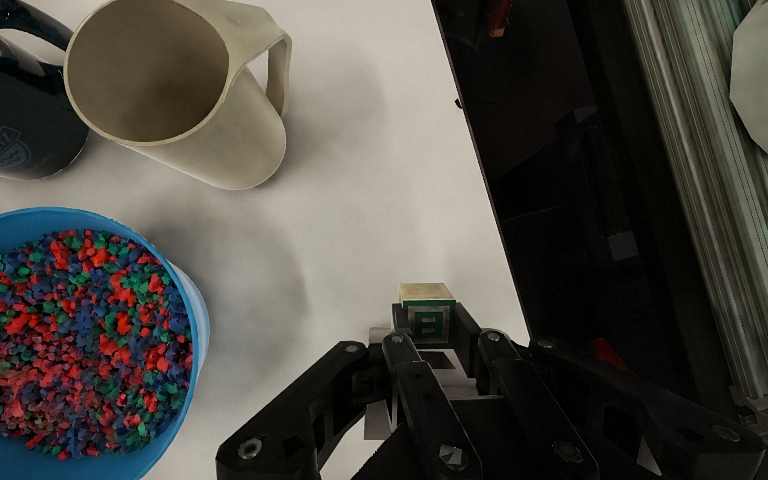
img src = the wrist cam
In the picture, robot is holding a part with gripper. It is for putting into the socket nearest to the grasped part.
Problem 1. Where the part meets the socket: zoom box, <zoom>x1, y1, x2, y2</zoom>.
<zoom>380, 280, 490, 390</zoom>
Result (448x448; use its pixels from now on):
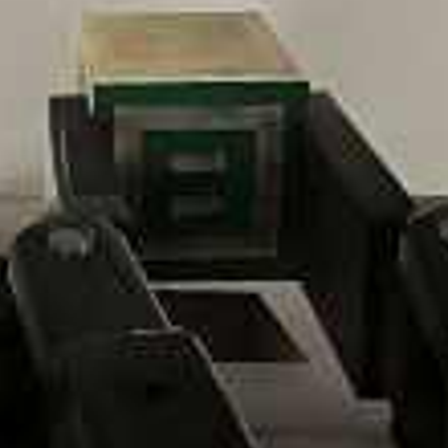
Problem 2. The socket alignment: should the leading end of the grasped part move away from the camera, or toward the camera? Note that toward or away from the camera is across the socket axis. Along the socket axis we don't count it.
toward
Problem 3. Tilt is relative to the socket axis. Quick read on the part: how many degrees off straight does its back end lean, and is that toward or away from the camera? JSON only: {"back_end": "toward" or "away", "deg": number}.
{"back_end": "toward", "deg": 15}
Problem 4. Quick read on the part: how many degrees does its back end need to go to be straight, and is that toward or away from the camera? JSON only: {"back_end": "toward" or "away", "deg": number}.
{"back_end": "away", "deg": 15}
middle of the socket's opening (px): [176, 322]
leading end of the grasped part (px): [177, 228]
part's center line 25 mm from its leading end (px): [182, 65]
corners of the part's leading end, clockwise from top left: [72, 183], [252, 180], [300, 281], [90, 285]
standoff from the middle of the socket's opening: 11.0 mm
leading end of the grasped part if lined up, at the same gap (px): [178, 241]
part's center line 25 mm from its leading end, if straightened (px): [181, 53]
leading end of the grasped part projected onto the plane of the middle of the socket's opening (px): [176, 306]
